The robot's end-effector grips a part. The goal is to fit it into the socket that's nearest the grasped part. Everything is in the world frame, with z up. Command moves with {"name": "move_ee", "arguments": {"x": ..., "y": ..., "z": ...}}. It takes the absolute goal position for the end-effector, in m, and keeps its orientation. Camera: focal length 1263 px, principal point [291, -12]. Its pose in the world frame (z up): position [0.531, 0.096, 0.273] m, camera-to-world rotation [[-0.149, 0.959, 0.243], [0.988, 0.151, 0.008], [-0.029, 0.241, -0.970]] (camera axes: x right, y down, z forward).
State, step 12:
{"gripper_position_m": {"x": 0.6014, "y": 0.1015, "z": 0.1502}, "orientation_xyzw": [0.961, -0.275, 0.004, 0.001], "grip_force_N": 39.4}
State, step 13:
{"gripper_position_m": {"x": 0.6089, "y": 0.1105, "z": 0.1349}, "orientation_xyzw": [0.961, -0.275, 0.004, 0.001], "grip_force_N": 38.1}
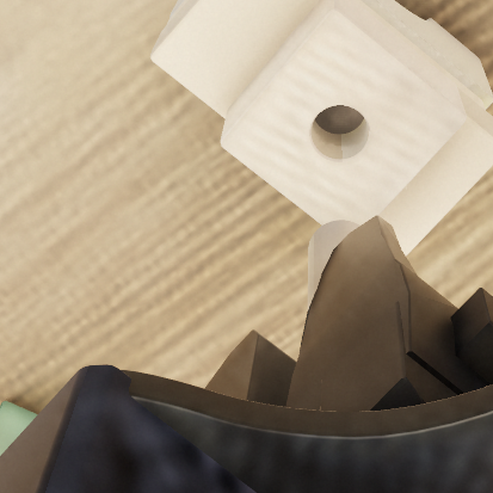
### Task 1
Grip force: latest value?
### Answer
38.1 N
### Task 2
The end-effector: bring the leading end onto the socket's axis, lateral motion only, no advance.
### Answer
{"name": "move_ee", "arguments": {"x": 0.6043, "y": 0.1099, "z": 0.1349}}
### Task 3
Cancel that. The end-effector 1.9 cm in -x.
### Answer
{"name": "move_ee", "arguments": {"x": 0.5899, "y": 0.1105, "z": 0.1349}}
